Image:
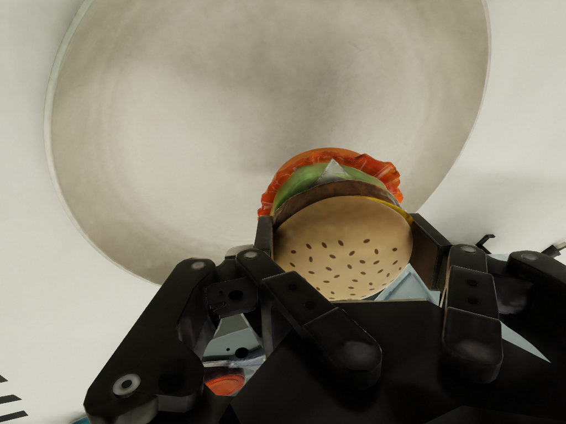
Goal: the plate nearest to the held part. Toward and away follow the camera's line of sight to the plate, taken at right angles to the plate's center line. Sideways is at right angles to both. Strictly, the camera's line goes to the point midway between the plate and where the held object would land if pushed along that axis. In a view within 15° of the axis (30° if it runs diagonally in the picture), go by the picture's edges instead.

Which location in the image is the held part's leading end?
[326, 195]
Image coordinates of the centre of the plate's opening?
[299, 177]
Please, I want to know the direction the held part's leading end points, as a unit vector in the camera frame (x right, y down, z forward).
[-0.02, -0.67, 0.74]
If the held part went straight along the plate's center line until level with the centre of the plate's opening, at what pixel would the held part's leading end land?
[318, 182]
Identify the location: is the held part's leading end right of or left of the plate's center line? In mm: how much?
Right, 8.6 mm
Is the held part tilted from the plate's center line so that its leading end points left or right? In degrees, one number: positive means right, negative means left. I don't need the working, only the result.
+13
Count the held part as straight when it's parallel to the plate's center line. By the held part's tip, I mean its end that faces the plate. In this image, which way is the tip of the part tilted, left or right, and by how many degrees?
Right, 13 degrees
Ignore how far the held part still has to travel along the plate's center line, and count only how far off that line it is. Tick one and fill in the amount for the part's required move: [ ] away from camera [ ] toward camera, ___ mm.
Toward camera, 13.0 mm
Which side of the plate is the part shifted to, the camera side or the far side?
The far side, 13.0 mm.
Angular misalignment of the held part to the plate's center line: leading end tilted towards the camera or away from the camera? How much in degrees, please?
Away, 11°
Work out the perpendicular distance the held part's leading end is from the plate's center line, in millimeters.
15.6 mm
